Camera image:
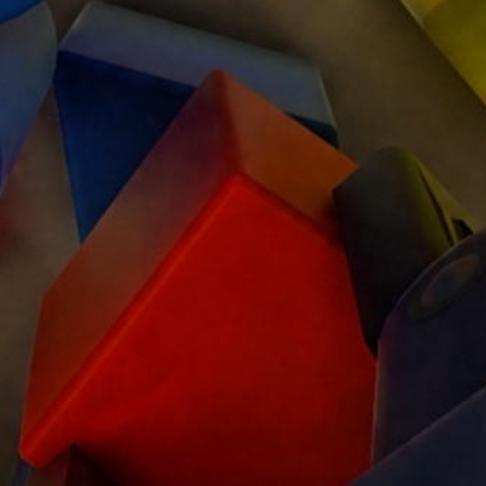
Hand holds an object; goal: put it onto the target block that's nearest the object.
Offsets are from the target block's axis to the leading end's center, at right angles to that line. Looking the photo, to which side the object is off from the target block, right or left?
Right
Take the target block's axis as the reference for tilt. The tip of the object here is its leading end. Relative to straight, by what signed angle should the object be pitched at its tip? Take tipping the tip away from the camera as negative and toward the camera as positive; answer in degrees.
-1.6°
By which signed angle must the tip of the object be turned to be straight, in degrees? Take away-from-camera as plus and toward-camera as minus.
+1.6°
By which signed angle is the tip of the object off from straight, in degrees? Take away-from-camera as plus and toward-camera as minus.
-1.6°
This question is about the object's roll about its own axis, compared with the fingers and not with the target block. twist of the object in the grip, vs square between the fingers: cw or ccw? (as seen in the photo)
ccw
